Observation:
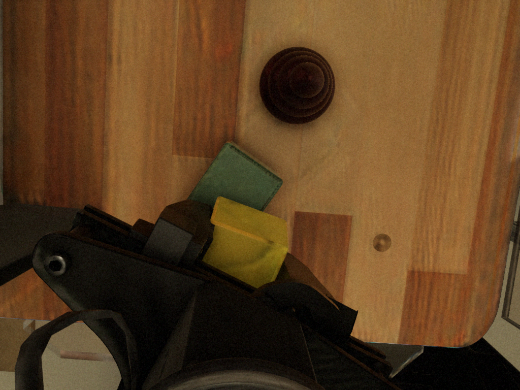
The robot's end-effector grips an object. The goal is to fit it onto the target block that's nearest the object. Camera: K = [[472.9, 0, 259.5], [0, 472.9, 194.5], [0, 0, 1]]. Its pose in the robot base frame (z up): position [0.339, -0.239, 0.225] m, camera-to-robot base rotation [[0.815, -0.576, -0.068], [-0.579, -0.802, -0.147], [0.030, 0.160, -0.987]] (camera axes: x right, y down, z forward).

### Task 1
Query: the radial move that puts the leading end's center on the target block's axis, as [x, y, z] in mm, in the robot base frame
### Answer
[-6.2, 10.4, 0.0]
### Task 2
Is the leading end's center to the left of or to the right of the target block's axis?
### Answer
right
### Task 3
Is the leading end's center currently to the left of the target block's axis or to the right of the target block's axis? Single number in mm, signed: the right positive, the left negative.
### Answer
+11.1
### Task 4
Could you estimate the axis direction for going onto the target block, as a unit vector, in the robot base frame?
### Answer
[0.00, 0.00, -1.00]
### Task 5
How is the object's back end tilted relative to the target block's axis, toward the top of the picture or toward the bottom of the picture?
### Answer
down
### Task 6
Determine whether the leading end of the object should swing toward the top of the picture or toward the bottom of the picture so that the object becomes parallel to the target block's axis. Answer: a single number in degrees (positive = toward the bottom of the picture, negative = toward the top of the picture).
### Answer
+8
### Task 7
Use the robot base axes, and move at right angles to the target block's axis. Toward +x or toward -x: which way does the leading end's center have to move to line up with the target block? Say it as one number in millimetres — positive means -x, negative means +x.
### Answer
+6.2
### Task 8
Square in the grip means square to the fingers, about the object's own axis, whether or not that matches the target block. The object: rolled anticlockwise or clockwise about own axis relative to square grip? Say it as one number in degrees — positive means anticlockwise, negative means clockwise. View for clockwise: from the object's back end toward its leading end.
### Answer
+8
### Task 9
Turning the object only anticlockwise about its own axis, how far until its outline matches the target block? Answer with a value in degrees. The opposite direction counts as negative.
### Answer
-14
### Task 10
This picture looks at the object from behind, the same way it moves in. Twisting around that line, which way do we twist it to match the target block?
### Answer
Clockwise.
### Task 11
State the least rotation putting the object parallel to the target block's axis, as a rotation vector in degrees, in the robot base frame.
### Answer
[-5, 6, 0]
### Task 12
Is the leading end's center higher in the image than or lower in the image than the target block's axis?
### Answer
lower
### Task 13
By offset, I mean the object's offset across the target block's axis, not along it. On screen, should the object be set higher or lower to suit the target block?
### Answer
higher
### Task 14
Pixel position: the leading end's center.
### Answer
[240, 239]
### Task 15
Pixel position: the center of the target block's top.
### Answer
[214, 221]
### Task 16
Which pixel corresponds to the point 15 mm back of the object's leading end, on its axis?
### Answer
[238, 255]
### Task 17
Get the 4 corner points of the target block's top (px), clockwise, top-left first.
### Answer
[226, 141], [284, 181], [202, 297], [144, 260]
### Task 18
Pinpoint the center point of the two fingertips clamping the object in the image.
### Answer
[237, 252]
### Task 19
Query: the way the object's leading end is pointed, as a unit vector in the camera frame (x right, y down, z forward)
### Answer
[0.00, -0.29, 0.96]
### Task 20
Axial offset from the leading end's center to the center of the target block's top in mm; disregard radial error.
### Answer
Hard to tell when looking along the axis: about 2 to 23 mm. A look from the side would help.
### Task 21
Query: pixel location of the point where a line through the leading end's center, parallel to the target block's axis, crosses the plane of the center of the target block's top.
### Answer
[240, 232]
